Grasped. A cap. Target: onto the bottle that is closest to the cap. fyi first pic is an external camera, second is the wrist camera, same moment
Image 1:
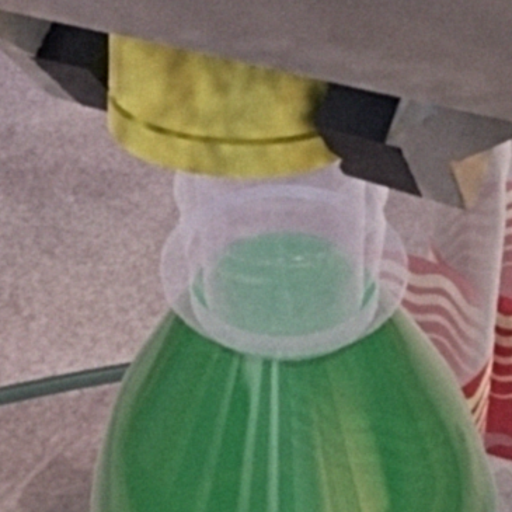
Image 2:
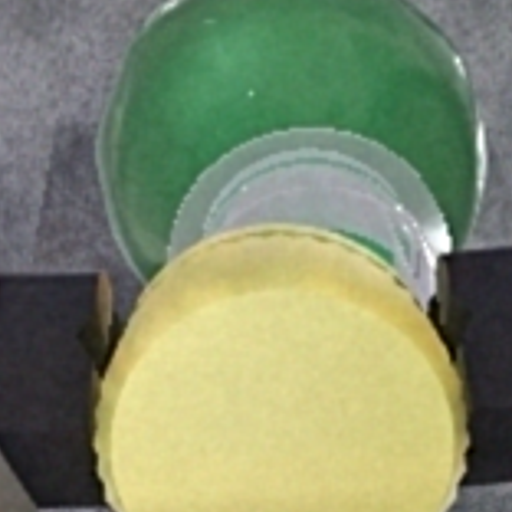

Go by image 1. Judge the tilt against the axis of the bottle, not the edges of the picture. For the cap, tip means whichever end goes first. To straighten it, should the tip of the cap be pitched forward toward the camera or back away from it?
The tip should be pitched back away from the camera.
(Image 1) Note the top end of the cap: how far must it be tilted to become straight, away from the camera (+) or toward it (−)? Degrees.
-9°
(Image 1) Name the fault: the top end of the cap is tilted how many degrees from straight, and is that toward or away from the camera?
9 degrees away from the camera
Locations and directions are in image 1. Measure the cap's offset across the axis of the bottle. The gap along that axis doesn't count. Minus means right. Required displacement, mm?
-5.4 mm
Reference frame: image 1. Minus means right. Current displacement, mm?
5.4 mm
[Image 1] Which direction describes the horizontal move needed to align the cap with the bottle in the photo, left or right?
Right
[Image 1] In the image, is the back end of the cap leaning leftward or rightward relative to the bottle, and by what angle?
Rightward, 5°
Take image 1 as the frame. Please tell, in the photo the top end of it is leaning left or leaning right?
right
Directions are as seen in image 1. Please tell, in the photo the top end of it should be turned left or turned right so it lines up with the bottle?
left
